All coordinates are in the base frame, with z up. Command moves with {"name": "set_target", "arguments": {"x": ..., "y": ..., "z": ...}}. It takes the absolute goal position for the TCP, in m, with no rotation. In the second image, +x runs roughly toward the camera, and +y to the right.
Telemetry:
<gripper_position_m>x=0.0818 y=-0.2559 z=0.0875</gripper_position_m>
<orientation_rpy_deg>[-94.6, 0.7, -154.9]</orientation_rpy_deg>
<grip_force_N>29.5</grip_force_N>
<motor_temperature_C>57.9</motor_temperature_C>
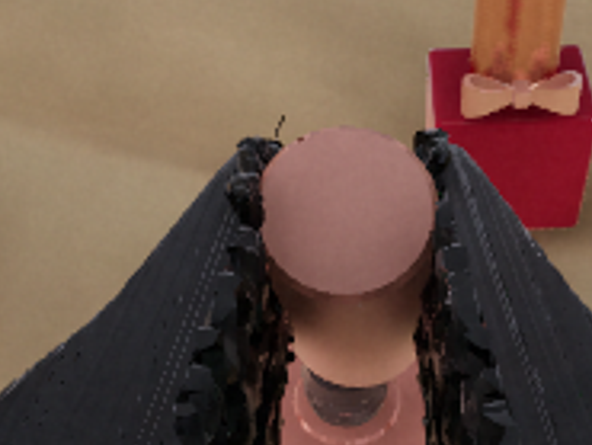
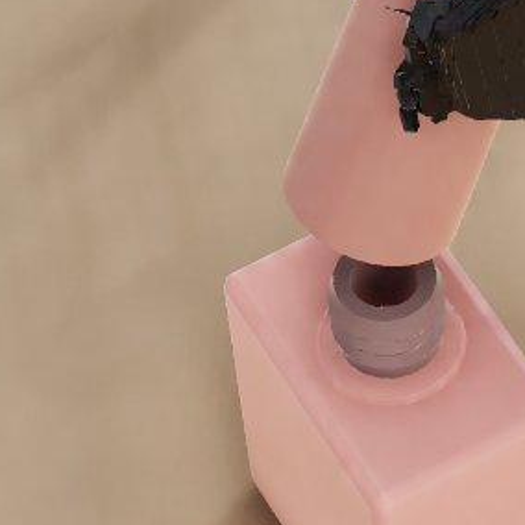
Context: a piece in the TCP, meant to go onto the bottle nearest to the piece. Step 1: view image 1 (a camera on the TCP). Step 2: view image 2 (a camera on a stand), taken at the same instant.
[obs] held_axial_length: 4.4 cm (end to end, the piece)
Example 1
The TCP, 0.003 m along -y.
{"name": "set_target", "arguments": {"x": 0.0818, "y": -0.2589, "z": 0.0875}}
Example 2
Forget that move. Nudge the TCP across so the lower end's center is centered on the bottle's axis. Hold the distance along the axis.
{"name": "set_target", "arguments": {"x": 0.0837, "y": -0.2552, "z": 0.0875}}
